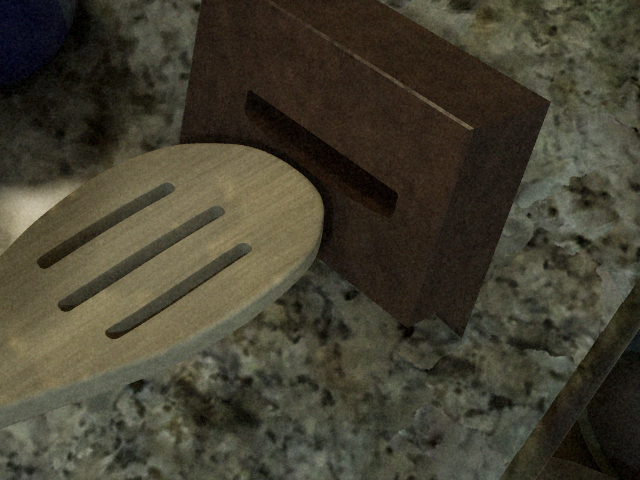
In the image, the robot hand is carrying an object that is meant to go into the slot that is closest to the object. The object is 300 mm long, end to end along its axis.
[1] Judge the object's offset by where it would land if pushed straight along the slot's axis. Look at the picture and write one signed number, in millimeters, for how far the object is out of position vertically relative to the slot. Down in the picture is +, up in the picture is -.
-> +2.7 mm
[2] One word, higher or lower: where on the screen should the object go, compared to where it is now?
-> higher
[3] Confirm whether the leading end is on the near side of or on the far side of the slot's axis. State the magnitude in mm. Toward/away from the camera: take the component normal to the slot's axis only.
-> Far side, 4.1 mm
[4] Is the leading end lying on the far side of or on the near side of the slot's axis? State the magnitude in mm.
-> Far side, 4.1 mm
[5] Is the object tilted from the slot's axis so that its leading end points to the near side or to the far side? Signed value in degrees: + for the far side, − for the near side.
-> -8
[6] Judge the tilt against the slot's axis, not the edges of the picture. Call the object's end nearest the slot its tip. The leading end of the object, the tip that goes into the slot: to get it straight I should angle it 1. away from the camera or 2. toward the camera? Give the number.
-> 1
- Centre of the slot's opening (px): [315, 156]
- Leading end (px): [294, 174]
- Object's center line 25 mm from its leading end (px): [220, 218]
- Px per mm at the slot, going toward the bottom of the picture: 3.9
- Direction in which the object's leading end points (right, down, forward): [0.71, -0.46, 0.53]
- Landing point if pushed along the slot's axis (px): [308, 169]
